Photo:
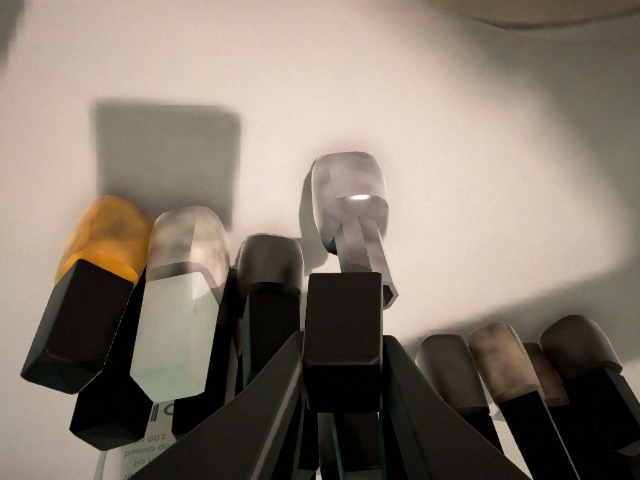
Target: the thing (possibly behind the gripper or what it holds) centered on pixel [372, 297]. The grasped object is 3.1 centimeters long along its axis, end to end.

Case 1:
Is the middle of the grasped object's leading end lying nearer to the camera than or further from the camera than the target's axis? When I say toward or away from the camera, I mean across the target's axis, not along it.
nearer

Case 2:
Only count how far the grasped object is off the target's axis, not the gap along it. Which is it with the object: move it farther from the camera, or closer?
Move it farther from the camera, 4.7 mm.

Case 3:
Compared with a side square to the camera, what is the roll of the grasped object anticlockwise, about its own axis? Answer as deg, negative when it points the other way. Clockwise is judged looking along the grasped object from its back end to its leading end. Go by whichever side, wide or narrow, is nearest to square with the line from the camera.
5

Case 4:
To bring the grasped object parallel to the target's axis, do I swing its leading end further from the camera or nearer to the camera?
nearer

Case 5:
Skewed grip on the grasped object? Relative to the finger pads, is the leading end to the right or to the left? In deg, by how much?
right, 1 deg

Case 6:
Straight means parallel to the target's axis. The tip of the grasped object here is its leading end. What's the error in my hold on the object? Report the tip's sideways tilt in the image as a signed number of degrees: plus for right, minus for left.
7°

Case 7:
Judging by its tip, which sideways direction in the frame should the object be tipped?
Left

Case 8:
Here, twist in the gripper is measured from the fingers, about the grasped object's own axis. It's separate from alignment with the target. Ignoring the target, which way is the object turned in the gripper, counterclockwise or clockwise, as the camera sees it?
It's turned counterclockwise in the gripper.

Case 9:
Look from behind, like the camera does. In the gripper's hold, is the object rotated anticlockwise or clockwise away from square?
It's rotated anticlockwise by 5 degrees.

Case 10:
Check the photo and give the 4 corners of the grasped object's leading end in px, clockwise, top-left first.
(308, 273), (382, 271), (383, 331), (313, 331)

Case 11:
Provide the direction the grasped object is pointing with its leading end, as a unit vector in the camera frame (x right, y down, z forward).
[0.08, -0.47, 0.88]

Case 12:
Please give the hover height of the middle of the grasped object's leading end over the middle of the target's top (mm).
4.1 mm

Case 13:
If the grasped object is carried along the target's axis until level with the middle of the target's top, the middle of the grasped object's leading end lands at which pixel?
(344, 291)
